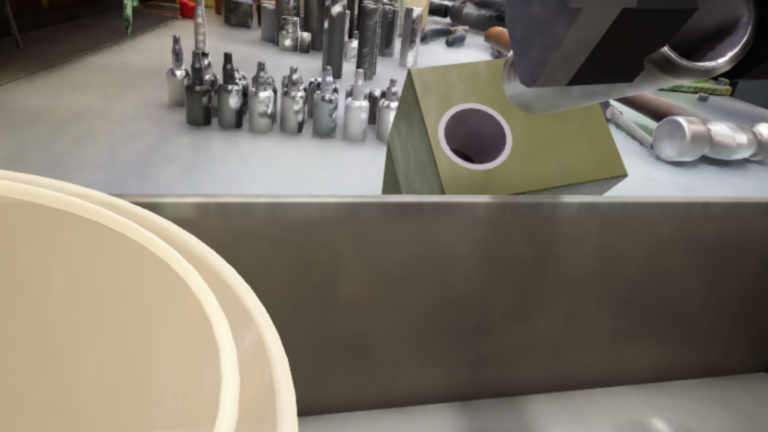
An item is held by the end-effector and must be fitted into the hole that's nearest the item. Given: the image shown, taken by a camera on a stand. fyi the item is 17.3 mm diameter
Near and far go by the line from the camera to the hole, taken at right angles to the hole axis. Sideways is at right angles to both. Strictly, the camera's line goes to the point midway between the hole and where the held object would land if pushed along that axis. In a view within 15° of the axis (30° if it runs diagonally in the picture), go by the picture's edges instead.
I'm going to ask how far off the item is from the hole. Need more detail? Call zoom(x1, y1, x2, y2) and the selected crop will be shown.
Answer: zoom(280, 0, 710, 430)
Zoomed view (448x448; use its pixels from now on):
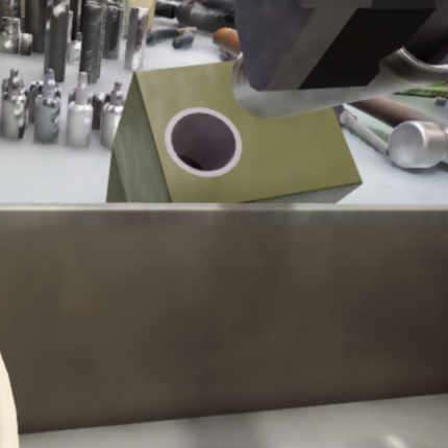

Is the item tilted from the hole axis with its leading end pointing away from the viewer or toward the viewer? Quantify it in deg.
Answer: 20° away

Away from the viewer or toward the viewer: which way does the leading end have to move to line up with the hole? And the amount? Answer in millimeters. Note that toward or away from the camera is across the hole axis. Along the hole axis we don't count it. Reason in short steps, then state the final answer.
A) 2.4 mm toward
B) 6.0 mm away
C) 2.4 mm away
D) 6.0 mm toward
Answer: Leading end at (268, 80), hole at (203, 141)
Gap along the axis ≈ 41.4 mm
Pushed straight in, it lands at (209, 165)
Its miss has a component of 17.8 px toward the viewer
Scale that way ≈ 2.99 px/mm
Offset = 17.8 / 2.99 = 6.0 mm
Answer: B

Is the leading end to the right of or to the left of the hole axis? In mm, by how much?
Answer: 5.2 mm right

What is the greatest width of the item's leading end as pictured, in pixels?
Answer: 81

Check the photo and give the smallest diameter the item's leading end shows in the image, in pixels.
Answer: 76

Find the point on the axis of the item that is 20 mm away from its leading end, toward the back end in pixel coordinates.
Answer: (317, 61)

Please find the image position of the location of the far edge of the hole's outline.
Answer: (219, 117)

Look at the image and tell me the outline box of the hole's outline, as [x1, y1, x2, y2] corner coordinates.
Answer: [171, 112, 235, 171]

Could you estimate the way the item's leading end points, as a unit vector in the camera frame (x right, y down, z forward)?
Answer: [-0.16, -0.08, 0.98]

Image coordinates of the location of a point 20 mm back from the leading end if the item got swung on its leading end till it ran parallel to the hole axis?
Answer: (312, 15)
